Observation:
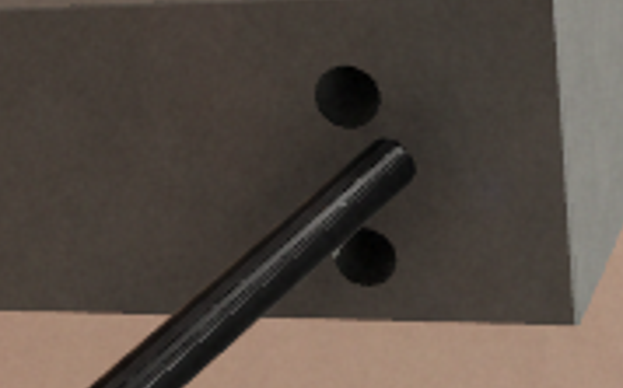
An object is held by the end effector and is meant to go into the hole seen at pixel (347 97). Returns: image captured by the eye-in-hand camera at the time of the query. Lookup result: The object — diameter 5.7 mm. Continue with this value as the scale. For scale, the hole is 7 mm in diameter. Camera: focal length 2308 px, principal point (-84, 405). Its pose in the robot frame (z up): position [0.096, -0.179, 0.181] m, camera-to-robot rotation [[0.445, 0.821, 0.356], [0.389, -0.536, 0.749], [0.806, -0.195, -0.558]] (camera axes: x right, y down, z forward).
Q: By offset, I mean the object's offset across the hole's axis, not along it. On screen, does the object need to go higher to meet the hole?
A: Yes

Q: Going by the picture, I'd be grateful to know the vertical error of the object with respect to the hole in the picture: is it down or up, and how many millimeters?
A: Down, 4.2 mm
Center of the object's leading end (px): (390, 163)

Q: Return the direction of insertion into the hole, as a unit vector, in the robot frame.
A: [0.07, 1.00, 0.00]

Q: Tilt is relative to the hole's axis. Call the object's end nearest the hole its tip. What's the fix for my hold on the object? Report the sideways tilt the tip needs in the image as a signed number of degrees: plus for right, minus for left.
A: -14.5°
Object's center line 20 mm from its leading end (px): (286, 255)

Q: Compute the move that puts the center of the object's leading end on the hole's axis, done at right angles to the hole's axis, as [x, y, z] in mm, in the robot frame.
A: [-6.6, 0.5, -3.7]
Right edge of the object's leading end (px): (415, 171)

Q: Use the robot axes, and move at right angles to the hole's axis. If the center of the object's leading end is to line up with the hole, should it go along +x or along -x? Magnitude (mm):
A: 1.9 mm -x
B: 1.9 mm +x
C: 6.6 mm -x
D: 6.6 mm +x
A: C
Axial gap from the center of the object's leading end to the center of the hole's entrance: 4.9 mm

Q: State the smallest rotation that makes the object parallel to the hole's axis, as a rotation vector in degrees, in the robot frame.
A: [-16, 1, 0]
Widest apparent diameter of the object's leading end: 56 px
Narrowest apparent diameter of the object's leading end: 42 px

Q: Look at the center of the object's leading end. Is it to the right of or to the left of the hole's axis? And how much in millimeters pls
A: Right, 6.4 mm

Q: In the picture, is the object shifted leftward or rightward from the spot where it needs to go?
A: It's shifted rightward.

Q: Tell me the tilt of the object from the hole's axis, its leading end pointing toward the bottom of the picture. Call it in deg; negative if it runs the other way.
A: -7.3

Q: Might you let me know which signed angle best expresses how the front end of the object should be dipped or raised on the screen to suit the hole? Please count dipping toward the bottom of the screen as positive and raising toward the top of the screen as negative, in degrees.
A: +7.3°

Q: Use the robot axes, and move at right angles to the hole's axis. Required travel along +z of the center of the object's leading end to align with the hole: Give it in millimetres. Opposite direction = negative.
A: -3.7
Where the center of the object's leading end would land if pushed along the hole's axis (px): (402, 144)
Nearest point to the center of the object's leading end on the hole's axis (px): (334, 114)
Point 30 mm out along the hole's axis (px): (260, 215)
